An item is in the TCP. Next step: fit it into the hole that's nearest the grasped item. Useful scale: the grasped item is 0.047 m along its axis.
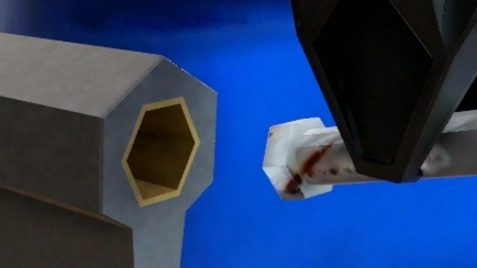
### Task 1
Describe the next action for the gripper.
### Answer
Swing the item's tail end 15° toward the bottom of the picture and 7° to the far side, pivoting on its leading end. Move the item 2.8 mm toward the bottom of the picture. Then slide it straight in.
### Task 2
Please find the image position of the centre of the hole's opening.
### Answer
(161, 151)
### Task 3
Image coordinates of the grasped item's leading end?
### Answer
(287, 160)
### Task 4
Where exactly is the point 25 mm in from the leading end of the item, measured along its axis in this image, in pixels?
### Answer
(468, 143)
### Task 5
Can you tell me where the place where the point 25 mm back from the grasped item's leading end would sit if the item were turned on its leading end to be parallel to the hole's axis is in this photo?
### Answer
(472, 200)
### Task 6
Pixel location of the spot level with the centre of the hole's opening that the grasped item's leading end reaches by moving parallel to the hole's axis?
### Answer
(165, 133)
